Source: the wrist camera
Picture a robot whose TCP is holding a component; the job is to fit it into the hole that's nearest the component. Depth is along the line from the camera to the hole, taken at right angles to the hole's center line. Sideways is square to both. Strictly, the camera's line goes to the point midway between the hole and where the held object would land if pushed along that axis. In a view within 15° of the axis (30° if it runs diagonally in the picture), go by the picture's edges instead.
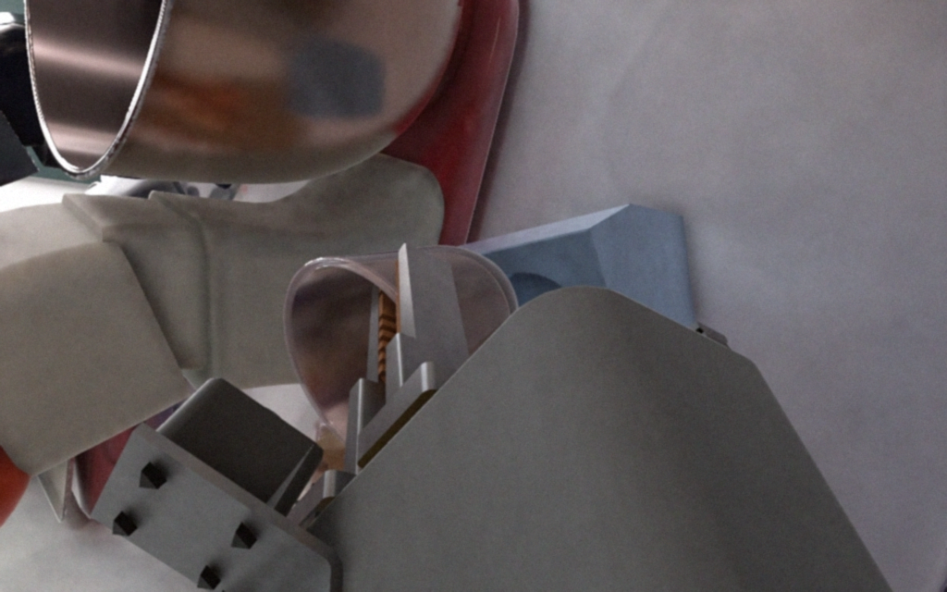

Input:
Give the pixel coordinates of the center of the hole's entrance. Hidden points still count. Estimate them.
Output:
[534, 335]

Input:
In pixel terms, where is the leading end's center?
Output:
[476, 300]

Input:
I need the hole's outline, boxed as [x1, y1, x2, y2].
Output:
[480, 272, 595, 395]

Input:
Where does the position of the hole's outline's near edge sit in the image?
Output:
[581, 306]

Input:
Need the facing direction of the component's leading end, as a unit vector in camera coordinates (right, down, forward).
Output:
[0.60, -0.34, 0.73]

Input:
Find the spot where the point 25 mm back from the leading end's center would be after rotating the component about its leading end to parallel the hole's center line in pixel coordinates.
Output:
[435, 325]

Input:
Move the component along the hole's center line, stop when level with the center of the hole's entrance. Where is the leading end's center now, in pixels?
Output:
[508, 281]

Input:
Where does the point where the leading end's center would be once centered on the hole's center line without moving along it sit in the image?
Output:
[504, 358]

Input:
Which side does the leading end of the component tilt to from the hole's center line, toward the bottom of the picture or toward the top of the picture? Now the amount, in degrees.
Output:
0°

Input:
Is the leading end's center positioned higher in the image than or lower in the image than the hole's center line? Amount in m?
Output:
higher, 0.0246 m

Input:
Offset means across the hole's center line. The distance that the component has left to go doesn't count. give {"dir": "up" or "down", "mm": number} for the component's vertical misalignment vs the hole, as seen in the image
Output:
{"dir": "up", "mm": 24.6}

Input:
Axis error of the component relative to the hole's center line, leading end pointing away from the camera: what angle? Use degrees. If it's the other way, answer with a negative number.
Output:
0

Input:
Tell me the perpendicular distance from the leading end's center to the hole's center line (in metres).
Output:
0.0251 m
